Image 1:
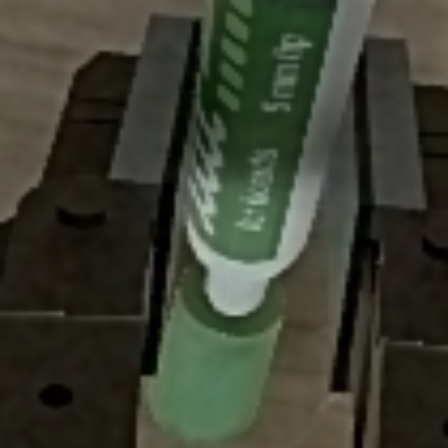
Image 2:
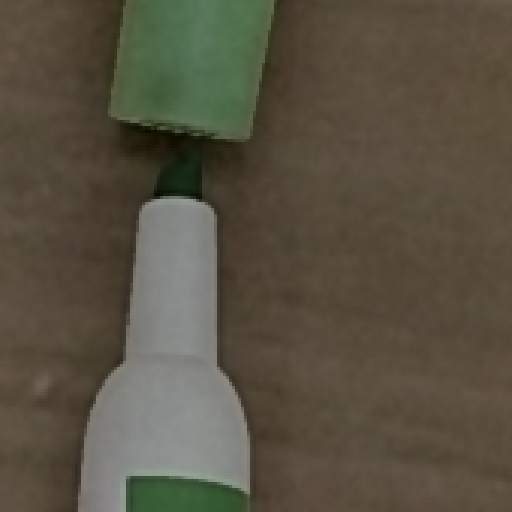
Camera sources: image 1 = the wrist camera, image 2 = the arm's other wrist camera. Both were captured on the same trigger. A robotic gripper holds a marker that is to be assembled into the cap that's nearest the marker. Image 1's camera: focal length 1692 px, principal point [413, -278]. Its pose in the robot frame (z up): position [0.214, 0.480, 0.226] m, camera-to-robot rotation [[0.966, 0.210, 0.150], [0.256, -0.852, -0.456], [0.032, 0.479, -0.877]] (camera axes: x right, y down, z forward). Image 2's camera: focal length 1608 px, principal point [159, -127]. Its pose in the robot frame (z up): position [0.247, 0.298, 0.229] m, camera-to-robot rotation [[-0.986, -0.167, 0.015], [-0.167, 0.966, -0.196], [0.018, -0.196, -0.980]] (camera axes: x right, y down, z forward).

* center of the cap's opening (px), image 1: [233, 292]
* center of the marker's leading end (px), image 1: [226, 309]
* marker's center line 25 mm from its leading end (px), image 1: [239, 236]
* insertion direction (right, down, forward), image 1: [-0.26, 0.85, 0.46]
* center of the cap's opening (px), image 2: [179, 128]
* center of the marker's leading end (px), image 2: [187, 149]
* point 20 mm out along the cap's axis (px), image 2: [148, 312]
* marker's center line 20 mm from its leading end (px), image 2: [180, 335]
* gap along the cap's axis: 2.3 mm
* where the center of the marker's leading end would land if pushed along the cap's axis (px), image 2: [191, 127]
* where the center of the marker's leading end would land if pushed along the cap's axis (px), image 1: [222, 320]
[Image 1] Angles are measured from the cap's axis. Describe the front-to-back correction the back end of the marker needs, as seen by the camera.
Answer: Leaning away from the camera
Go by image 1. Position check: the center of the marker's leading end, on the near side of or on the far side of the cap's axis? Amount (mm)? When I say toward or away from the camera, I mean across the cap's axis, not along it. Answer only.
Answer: near side, 5.5 mm
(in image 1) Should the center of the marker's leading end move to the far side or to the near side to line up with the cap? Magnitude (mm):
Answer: far side, 5.5 mm
